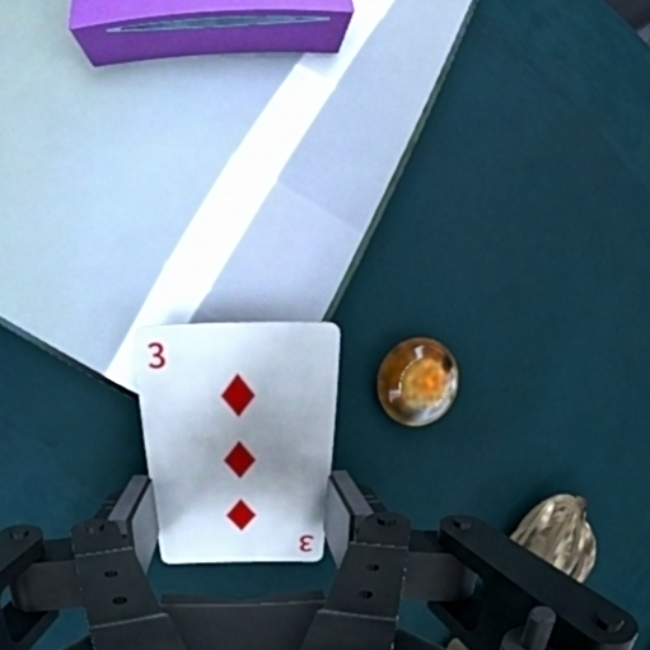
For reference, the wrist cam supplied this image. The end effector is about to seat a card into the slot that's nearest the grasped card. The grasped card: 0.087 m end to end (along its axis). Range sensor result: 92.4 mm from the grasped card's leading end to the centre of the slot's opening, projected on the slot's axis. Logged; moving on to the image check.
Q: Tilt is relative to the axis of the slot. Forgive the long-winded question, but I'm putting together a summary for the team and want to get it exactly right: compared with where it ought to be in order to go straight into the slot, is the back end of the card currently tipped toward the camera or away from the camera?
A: Away
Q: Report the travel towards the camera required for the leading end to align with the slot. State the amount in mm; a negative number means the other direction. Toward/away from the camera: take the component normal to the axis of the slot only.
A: +1.5
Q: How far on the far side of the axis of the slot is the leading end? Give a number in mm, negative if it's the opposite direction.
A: +1.5
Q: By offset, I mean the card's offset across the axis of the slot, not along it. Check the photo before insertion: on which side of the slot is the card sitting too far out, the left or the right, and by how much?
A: The right, 2.0 mm
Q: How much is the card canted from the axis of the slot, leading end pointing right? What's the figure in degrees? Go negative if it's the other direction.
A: +0.8
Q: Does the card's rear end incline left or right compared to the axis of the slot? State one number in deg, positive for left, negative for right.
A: +0.8
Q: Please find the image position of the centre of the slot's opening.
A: [217, 22]
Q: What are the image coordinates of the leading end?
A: [236, 323]
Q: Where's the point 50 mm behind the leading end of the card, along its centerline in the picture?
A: [239, 478]
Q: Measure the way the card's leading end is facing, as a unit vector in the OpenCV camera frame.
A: [-0.02, -0.94, -0.34]
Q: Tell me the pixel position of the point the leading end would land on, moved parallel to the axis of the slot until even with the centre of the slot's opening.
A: [224, 24]
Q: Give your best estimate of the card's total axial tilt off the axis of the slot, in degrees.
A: 13.6 degrees
